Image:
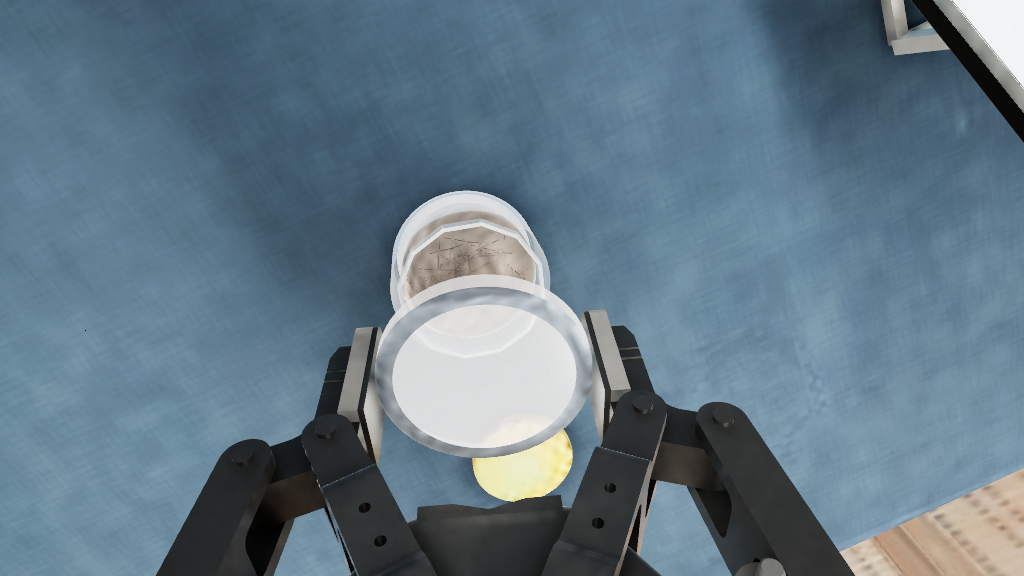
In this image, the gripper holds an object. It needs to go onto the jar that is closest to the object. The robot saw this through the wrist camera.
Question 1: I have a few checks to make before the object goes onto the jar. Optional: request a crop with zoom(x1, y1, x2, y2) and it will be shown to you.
zoom(260, 80, 650, 470)
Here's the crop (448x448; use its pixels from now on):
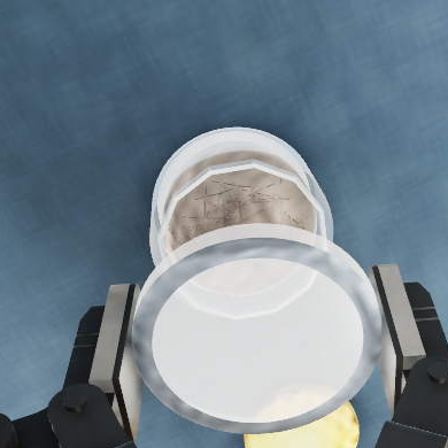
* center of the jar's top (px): x=244, y=245
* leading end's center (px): x=257, y=328
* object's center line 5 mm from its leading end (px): x=258, y=340
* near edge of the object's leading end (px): x=232, y=225
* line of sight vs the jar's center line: 25°
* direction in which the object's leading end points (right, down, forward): [-0.07, -0.52, 0.85]
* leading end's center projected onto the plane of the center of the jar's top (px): x=237, y=237
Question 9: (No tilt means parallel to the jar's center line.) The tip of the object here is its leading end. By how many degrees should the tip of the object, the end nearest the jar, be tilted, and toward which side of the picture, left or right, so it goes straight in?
6° to the left
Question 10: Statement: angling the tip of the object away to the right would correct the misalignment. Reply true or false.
false
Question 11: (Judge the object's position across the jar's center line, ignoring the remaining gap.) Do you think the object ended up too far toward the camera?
Yes
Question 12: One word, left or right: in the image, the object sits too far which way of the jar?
left
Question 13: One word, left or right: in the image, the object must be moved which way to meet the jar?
right
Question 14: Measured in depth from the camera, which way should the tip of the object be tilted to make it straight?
Away from the camera
